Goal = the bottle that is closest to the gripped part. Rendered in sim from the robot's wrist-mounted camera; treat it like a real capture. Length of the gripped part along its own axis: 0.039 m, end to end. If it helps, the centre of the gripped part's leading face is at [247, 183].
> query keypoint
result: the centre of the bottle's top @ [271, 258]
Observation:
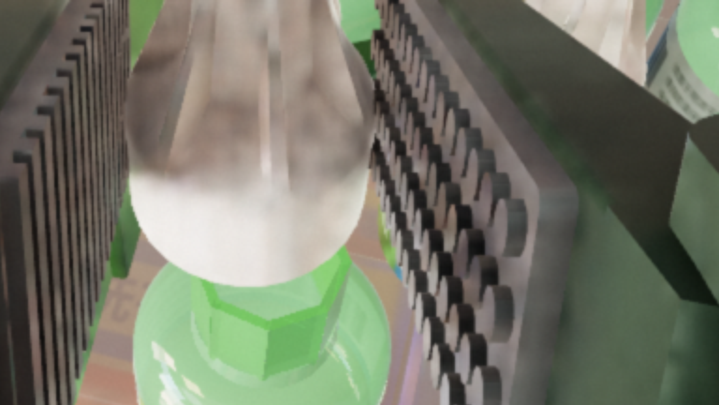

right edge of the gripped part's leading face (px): [364, 192]
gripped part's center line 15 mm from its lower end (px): [250, 105]
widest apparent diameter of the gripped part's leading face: 234 px
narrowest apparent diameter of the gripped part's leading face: 200 px
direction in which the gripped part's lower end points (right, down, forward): [0.01, 0.41, 0.91]
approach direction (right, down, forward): [-0.01, 0.43, 0.90]
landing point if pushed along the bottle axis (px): [241, 275]
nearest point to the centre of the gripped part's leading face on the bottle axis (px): [282, 163]
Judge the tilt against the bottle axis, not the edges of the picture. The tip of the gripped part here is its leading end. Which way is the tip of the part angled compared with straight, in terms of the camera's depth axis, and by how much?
Away from the camera, 2°
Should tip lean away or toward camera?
toward
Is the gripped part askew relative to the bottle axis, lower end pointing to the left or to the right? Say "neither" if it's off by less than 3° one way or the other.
neither
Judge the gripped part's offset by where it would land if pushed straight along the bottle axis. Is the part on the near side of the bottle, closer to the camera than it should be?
Yes
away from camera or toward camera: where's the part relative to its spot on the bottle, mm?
toward camera, 3.0 mm
